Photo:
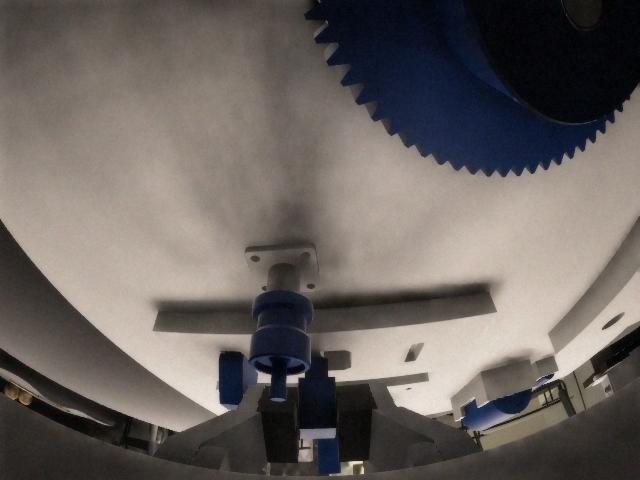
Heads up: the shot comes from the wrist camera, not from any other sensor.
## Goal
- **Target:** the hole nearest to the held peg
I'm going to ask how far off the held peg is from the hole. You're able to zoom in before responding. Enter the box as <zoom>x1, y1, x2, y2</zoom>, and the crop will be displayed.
<zoom>240, 300, 380, 440</zoom>
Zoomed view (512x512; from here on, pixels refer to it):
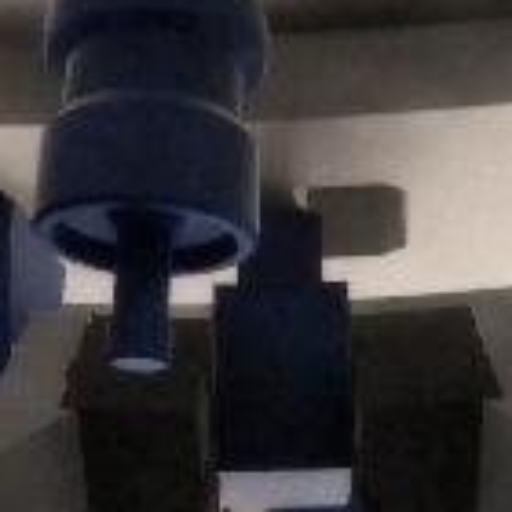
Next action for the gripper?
Turn the held peg 5° counterclockwise, as seen from its tail end. Move the held peg 7.4 mm right and 1.5 mm to the far side. Then guide it straight in.
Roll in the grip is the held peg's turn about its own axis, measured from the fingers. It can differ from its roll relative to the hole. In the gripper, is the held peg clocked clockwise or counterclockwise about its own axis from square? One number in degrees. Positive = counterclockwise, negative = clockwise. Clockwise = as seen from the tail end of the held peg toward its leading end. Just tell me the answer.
-1
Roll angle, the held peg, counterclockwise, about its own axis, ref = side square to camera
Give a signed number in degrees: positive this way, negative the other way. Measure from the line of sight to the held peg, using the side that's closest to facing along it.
0
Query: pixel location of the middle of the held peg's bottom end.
(279, 240)
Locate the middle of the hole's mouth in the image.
(354, 225)
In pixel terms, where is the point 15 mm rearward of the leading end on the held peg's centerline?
(282, 384)
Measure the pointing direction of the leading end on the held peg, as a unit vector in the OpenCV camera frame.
[-0.02, -0.68, 0.73]
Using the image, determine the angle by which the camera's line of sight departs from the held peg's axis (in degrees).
67
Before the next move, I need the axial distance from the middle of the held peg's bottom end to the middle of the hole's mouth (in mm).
2.0
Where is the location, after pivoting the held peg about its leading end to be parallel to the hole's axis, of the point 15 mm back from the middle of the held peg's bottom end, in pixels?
(281, 385)
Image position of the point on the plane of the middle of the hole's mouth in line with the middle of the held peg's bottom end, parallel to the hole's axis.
(279, 222)
